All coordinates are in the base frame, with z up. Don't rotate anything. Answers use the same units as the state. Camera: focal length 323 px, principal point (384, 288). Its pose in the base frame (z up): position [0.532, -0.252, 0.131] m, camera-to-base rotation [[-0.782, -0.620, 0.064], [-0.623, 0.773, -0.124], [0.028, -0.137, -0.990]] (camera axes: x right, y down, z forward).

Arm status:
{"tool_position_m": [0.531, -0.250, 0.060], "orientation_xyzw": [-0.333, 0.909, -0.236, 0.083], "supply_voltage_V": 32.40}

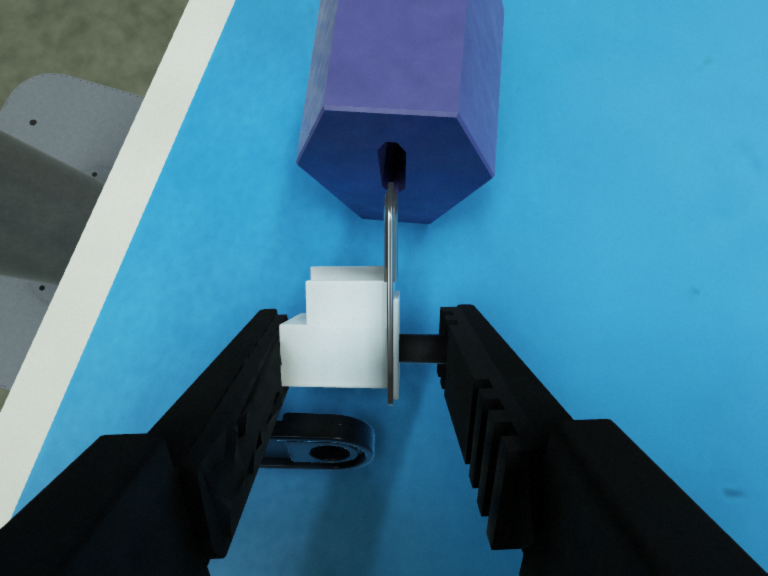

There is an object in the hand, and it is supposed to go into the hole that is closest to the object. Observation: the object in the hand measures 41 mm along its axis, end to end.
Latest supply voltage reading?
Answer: 32.40 V

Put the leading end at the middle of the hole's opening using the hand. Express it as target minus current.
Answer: [0.002, -0.003, -0.002]
